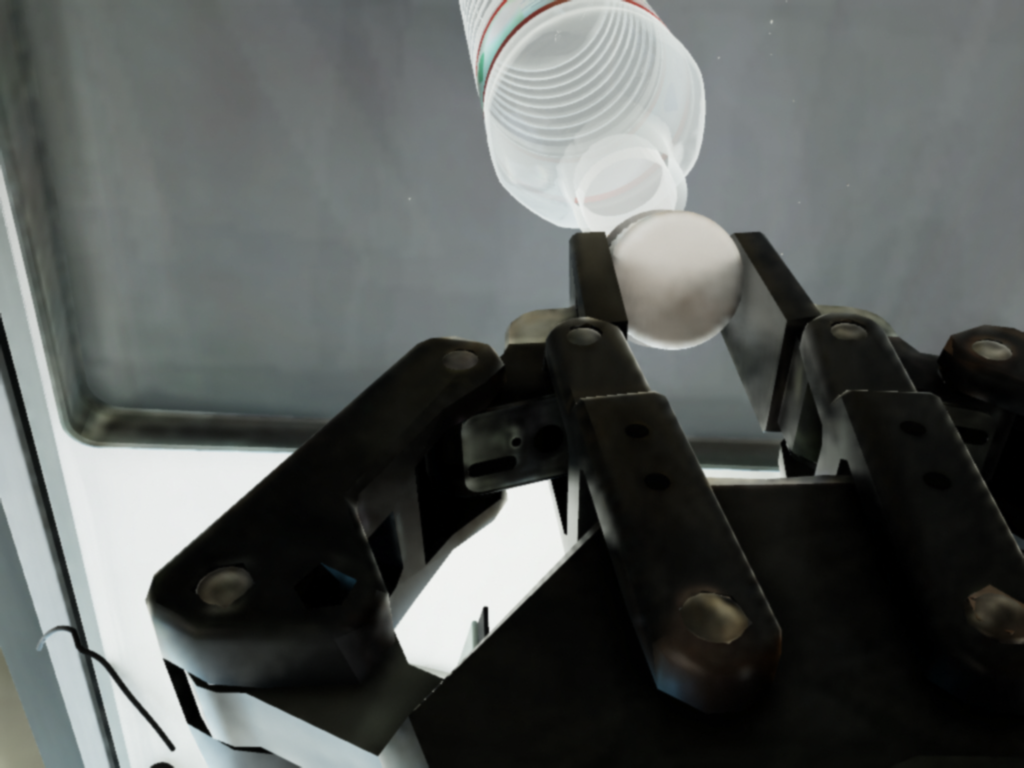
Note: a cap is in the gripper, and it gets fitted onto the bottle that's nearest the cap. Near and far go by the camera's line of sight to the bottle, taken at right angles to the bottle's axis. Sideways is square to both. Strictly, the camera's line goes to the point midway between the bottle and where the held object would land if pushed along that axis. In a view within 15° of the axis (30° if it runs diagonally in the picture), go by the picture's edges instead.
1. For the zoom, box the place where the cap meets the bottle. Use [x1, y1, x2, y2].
[510, 100, 850, 440]
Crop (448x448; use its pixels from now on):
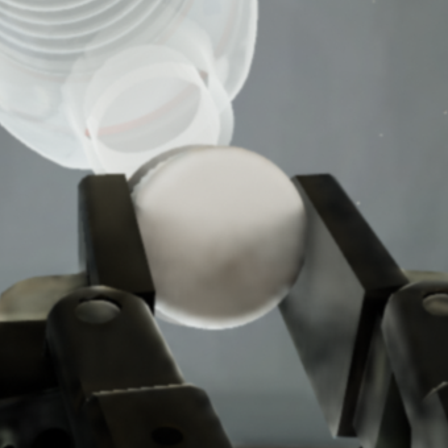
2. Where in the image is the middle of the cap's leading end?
(196, 236)
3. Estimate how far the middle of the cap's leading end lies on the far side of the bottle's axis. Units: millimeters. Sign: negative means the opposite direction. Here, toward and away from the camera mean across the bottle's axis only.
-1
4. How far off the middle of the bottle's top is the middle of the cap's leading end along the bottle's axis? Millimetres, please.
33 mm
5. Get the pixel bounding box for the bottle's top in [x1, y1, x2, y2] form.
[95, 76, 220, 191]
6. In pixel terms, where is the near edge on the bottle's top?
(135, 82)
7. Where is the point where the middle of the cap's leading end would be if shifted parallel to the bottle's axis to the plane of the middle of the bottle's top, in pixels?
(153, 134)
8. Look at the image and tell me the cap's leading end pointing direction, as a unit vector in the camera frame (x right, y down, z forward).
[-0.02, -0.14, 0.99]
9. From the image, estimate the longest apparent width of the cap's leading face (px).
182 px
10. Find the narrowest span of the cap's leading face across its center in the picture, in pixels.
176 px
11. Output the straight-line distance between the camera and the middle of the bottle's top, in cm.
20.3 cm
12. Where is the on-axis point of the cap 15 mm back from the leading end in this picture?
(217, 238)
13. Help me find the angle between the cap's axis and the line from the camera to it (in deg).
11 degrees
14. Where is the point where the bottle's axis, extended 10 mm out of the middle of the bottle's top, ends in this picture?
(169, 163)
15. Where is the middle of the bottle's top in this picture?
(157, 135)
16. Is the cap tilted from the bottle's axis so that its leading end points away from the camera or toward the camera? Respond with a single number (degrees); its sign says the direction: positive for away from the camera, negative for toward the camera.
+30
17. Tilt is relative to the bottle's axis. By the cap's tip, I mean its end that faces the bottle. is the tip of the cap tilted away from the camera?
yes
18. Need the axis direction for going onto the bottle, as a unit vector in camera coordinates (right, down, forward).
[-0.09, -0.63, 0.77]
